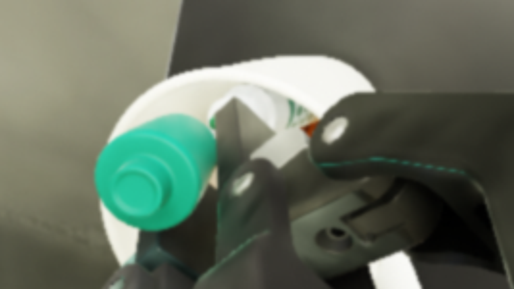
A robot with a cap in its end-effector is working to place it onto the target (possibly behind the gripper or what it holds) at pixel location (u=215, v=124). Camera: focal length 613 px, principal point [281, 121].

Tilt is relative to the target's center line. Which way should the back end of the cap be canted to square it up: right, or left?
It should be canted left.
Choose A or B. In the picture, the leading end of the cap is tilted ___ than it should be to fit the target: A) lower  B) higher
A
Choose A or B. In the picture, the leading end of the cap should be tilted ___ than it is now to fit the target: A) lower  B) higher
B
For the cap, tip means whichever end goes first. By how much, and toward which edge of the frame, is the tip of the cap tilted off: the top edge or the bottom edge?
3° toward the bottom edge
